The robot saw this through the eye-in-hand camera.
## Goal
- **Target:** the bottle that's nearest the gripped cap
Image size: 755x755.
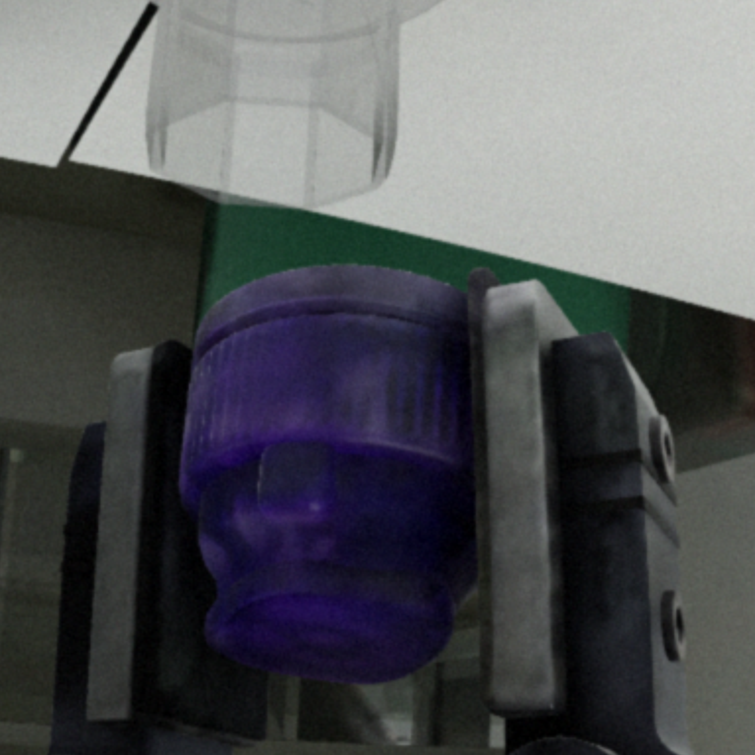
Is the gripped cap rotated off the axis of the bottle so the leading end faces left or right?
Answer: Right
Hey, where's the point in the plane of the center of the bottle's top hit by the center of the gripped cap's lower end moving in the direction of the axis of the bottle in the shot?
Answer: (369, 159)
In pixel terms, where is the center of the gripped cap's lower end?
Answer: (361, 361)
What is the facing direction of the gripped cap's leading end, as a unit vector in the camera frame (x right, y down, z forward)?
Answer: [0.11, -0.88, 0.46]
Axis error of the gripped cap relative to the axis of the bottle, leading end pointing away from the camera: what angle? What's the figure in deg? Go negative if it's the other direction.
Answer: 15
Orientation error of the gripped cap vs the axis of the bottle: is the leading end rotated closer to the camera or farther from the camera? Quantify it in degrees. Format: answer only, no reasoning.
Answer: Farther, 15 degrees
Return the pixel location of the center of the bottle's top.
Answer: (266, 158)
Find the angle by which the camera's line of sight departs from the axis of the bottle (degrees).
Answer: 64 degrees
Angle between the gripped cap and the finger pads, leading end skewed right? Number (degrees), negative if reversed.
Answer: 0
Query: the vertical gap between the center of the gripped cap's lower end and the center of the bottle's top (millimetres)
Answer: 22 mm
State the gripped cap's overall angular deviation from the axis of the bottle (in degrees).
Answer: 15 degrees
